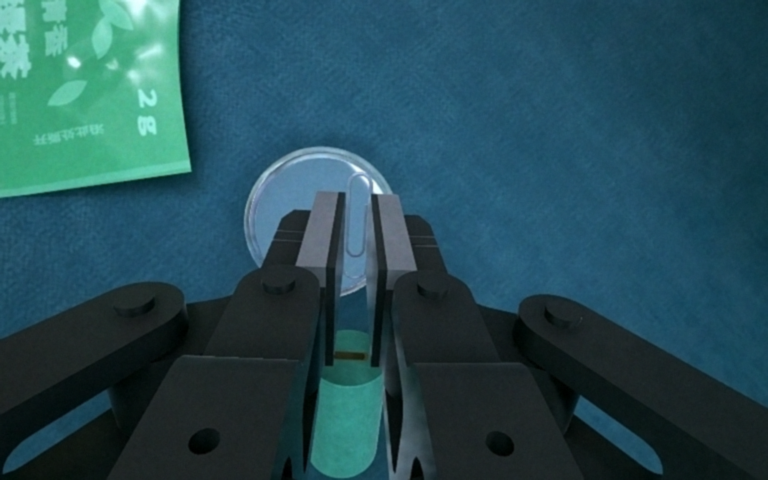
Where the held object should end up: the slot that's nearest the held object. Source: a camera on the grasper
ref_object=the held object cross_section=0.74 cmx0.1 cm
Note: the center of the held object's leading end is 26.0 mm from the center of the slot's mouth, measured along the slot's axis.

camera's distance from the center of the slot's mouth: 12.9 cm
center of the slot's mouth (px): (348, 355)
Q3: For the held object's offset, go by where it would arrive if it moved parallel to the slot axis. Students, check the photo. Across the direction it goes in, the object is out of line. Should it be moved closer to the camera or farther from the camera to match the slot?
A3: Closer
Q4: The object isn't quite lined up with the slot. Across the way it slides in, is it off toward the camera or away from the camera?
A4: away
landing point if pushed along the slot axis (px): (348, 354)
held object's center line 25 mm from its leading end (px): (358, 183)
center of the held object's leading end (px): (354, 279)
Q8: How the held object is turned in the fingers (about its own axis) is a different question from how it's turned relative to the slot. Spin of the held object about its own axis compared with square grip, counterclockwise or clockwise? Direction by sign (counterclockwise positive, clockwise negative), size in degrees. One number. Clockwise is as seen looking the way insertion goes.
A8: 3
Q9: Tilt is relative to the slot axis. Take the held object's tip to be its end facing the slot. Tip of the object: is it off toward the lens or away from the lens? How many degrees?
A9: Toward the lens, 14°
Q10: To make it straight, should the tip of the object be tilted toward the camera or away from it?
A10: The tip should be tilted 14° away from the camera.
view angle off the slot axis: 46°
